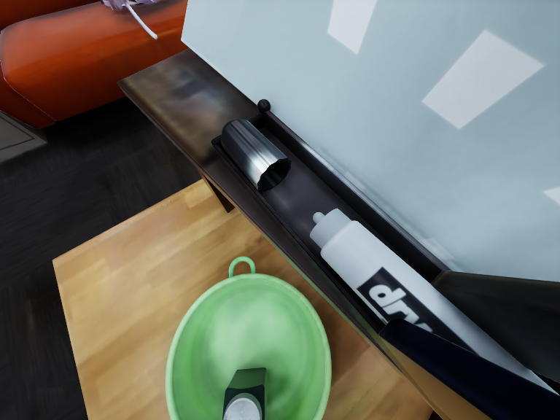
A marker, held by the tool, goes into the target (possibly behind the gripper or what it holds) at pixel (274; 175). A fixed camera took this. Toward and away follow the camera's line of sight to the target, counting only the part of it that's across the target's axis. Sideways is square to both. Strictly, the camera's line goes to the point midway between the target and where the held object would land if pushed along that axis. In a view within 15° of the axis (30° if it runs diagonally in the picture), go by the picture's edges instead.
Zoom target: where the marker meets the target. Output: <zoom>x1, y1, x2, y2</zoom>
<zoom>200, 130, 430, 360</zoom>
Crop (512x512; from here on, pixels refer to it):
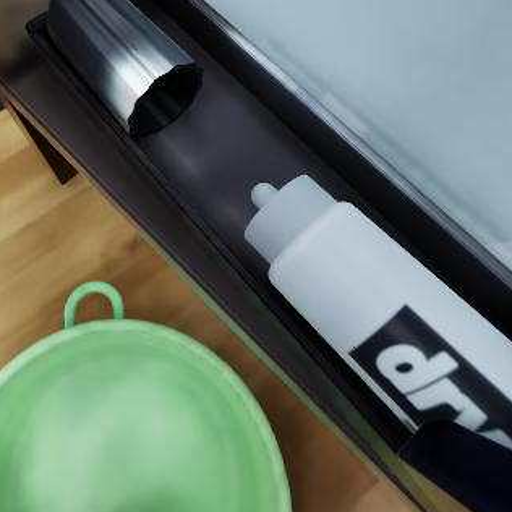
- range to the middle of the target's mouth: 8.2 cm
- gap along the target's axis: 24 mm
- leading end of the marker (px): [254, 187]
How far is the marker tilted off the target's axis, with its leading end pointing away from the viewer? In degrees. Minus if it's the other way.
6
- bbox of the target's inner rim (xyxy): [133, 68, 198, 132]
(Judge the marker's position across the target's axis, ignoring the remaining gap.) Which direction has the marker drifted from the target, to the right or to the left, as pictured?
It has drifted to the right.
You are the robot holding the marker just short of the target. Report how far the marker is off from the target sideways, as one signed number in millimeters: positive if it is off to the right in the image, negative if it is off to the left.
+1 mm
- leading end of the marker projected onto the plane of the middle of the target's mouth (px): [167, 96]
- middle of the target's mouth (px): [166, 101]
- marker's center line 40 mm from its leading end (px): [468, 391]
